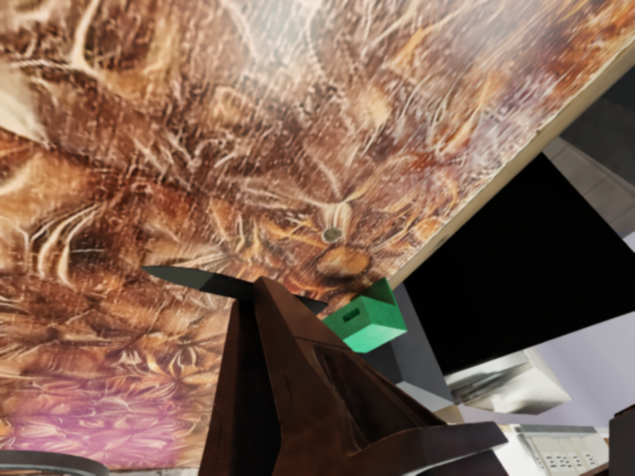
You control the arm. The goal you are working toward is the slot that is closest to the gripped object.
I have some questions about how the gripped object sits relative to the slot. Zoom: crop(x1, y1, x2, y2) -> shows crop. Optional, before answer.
crop(290, 270, 400, 380)
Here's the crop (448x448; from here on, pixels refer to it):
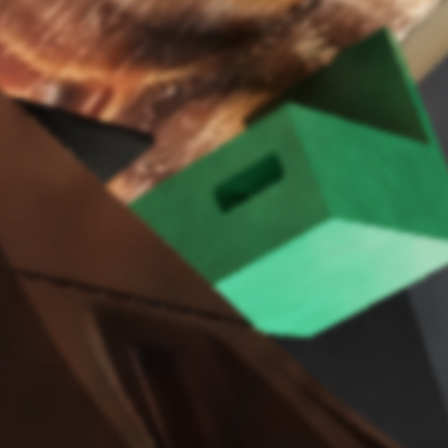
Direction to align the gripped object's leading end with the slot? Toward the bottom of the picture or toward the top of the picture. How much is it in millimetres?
up, 0.3 mm
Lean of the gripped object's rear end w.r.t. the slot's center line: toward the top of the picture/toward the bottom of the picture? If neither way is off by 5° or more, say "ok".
ok
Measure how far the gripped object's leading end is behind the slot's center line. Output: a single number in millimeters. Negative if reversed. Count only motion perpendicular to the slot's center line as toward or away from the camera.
-1.5
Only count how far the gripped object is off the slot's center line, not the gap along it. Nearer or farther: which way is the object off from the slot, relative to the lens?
Nearer
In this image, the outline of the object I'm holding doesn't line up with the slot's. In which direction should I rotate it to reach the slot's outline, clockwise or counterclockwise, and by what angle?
Clockwise, 8°.
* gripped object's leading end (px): (128, 160)
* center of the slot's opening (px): (248, 182)
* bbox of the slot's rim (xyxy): [212, 149, 286, 215]
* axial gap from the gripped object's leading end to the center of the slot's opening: 25.4 mm
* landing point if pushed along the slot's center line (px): (257, 187)
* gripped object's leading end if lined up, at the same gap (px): (118, 154)
